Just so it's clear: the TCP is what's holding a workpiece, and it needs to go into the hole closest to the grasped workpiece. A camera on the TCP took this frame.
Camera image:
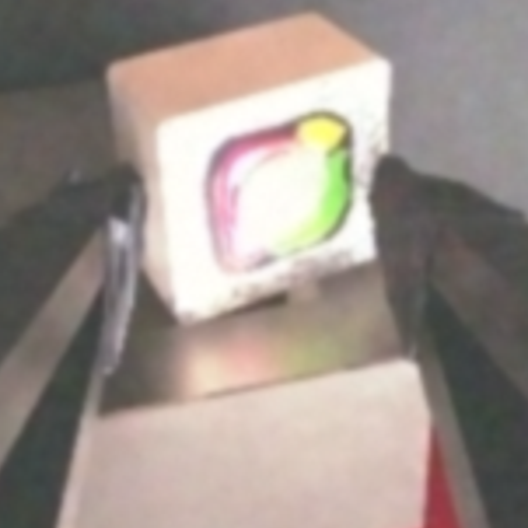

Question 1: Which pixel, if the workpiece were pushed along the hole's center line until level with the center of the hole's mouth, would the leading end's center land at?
(256, 263)
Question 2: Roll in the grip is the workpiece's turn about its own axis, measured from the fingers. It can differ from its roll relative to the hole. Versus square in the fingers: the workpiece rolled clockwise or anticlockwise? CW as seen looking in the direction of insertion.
anticlockwise
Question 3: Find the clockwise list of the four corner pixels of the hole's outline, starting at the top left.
(67, 251), (284, 213), (323, 298), (77, 344)
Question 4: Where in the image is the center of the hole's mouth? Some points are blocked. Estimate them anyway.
(189, 273)
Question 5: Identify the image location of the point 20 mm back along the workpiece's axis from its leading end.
(251, 153)
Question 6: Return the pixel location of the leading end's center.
(255, 255)
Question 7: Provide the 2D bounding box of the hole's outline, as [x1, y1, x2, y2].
[67, 213, 323, 344]
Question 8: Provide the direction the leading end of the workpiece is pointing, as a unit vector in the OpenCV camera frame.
[0.05, 0.87, 0.49]
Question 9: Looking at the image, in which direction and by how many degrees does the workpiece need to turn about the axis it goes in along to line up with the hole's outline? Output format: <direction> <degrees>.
clockwise 14
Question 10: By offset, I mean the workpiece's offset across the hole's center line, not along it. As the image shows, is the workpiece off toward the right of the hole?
Yes
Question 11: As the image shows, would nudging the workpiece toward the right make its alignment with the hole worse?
Yes
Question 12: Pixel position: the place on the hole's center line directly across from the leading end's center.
(188, 265)
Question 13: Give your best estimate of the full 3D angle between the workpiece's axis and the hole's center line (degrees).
1
